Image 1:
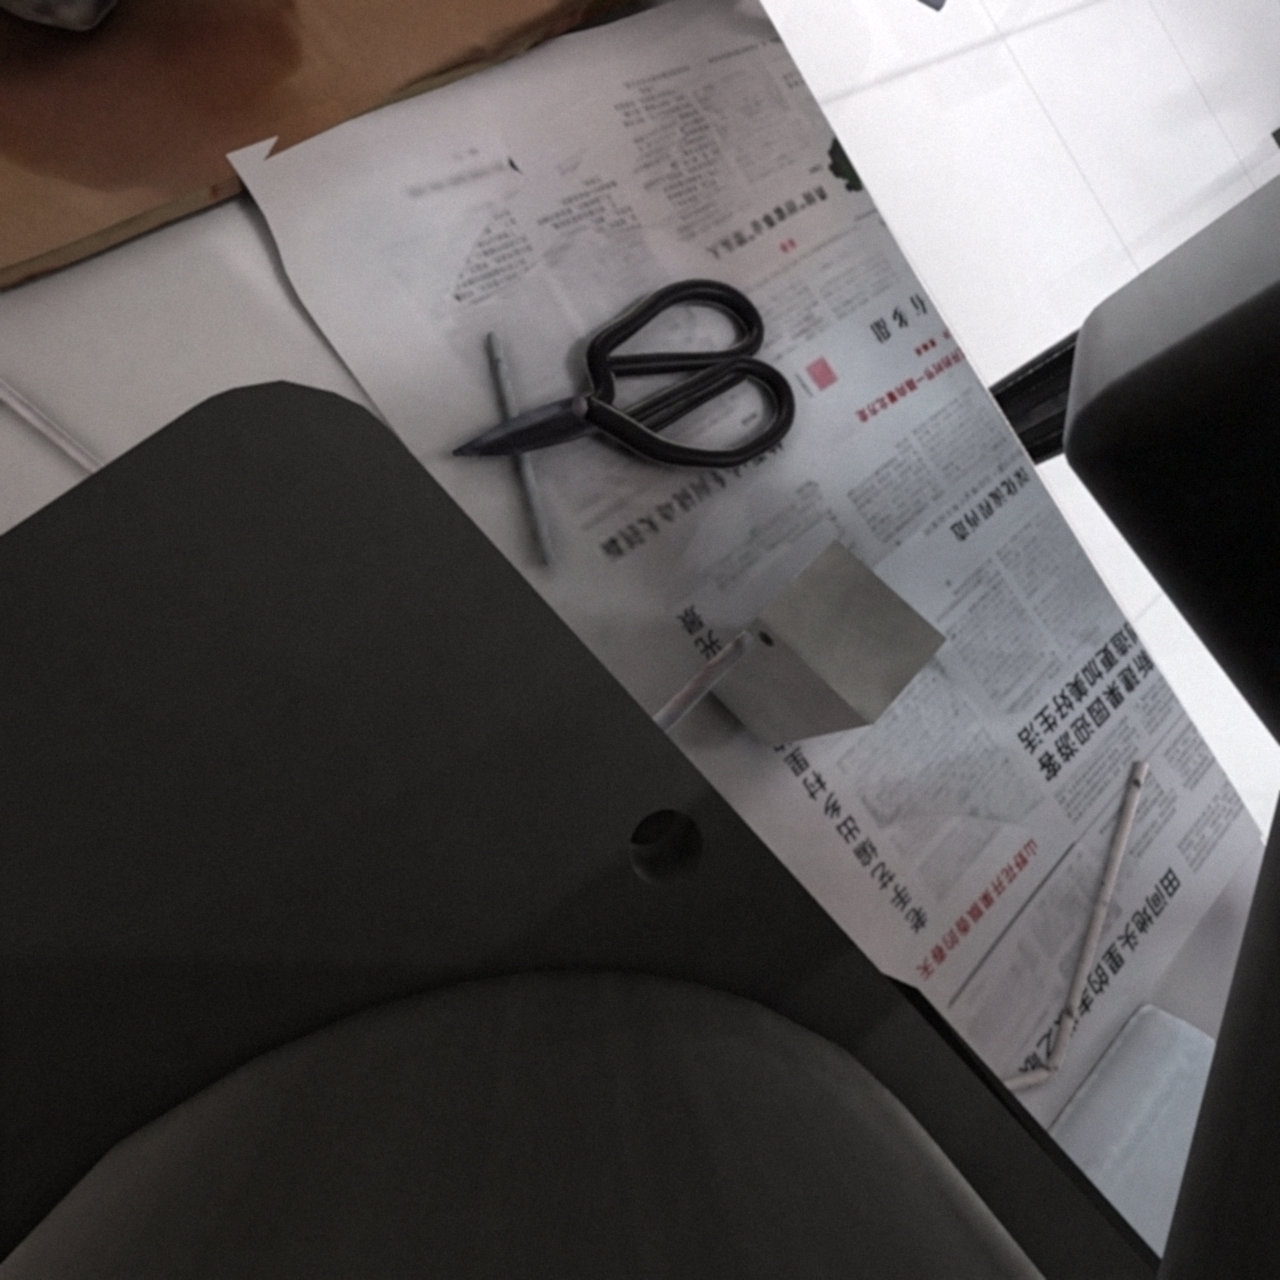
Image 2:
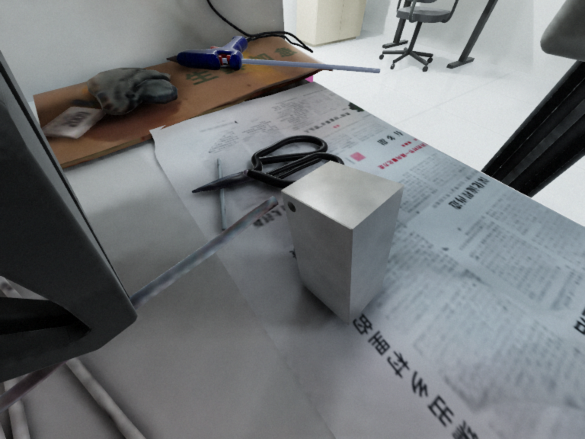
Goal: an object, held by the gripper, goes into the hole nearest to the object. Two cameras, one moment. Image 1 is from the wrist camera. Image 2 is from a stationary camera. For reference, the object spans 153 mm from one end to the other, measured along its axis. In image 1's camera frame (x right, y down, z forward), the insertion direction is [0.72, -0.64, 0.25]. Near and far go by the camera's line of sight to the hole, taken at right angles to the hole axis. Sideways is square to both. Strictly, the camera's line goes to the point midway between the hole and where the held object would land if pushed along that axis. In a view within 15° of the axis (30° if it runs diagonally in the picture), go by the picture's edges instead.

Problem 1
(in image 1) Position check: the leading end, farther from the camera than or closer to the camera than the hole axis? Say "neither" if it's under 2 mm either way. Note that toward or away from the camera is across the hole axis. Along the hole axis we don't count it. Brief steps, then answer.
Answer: Image 1: leading end at (750, 637), hole at (765, 638)
Image 2: leading end at (275, 200), hole at (291, 206)
Let g be the gap along the axis, d the offset away from image 1's camera, and s the offset downward in image 1
s ≈ -3.4 mm
In image 1 it looks 2.6 mm out along the axis: 0.9 g + 0.43 d + 0.01 s = 2.6
In image 2 it looks -6.7 mm across the axis (down is positive): 0.75 d + 0.67 s = -6.7
Solving: g = 5.7 mm, d = -5.9 mm
=> closer
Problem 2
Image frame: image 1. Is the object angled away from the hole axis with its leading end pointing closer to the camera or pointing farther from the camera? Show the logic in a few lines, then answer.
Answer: Leading end at (750, 637)
30 mm back along its center line: (672, 713)
If it were straight, that would be at (672, 712)
The difference has a component of 2.3 px farther from the camera
At about 0.78 px/mm, that's 2.3 / 0.78 = 2.9 mm
Its tail end leans asin(2.9 / 30) = 6° that way, so its leading end points closer to the camera
=> closer
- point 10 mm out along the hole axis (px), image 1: (742, 661)
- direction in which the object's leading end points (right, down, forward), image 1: [0.72, -0.67, 0.16]
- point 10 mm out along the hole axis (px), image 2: (275, 217)
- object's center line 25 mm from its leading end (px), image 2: (230, 233)
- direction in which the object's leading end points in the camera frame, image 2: [0.72, -0.59, 0.35]
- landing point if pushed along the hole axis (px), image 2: (284, 194)
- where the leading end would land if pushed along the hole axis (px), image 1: (763, 623)
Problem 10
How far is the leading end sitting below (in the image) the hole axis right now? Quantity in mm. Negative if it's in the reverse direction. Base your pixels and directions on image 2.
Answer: -6.7
